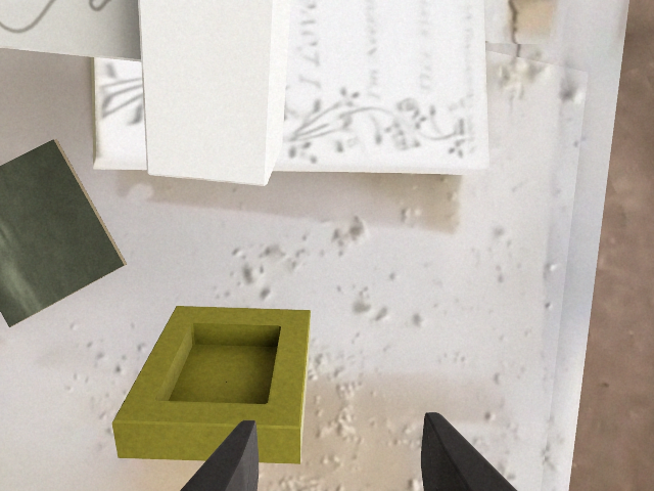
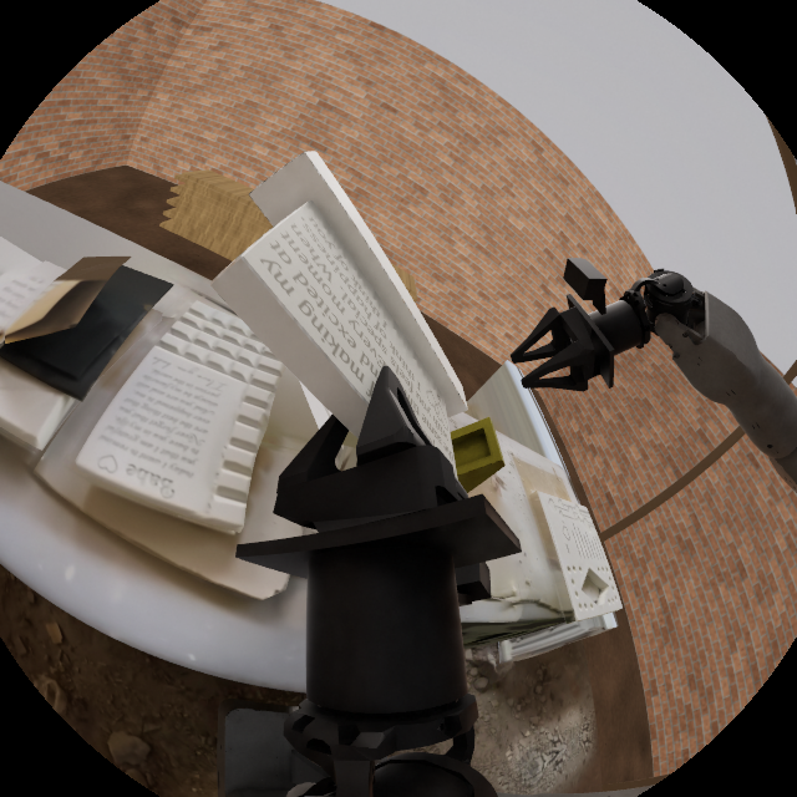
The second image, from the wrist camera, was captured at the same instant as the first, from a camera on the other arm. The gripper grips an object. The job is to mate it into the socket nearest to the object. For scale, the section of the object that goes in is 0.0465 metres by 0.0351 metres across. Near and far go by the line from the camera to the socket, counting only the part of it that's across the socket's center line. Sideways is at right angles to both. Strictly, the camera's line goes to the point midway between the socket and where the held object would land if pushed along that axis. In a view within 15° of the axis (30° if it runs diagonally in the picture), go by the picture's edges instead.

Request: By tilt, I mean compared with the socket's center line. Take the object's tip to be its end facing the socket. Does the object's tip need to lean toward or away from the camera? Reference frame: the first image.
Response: It needs to lean toward the camera.
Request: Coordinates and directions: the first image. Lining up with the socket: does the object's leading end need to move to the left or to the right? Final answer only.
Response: left
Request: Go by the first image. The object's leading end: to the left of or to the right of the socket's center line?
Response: right
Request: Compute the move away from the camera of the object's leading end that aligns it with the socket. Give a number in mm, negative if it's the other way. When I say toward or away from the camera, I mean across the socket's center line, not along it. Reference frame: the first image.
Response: 7
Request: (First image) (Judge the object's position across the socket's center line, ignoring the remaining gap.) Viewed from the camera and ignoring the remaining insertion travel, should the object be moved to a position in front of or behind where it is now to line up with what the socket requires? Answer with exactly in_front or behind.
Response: behind
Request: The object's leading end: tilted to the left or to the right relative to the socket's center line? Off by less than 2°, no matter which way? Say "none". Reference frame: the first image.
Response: left
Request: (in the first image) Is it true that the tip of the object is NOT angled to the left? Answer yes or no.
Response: no
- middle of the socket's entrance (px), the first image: (224, 358)
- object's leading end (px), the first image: (222, 159)
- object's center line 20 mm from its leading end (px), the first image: (223, 98)
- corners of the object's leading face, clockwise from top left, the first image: (146, 175), (187, 138), (282, 147), (266, 187)
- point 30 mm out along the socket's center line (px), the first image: (221, 294)
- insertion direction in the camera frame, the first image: [-0.03, 0.92, 0.40]
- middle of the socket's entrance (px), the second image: (467, 448)
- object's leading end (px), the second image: (444, 406)
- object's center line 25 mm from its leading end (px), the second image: (434, 390)
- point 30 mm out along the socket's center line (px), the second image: (458, 436)
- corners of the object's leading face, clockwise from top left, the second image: (423, 402), (462, 386), (468, 410), (425, 426)
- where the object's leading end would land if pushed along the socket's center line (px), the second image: (471, 443)
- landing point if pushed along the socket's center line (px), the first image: (233, 368)
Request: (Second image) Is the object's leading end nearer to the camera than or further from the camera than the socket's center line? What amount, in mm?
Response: 2 mm further
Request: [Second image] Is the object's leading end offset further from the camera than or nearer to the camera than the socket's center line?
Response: further
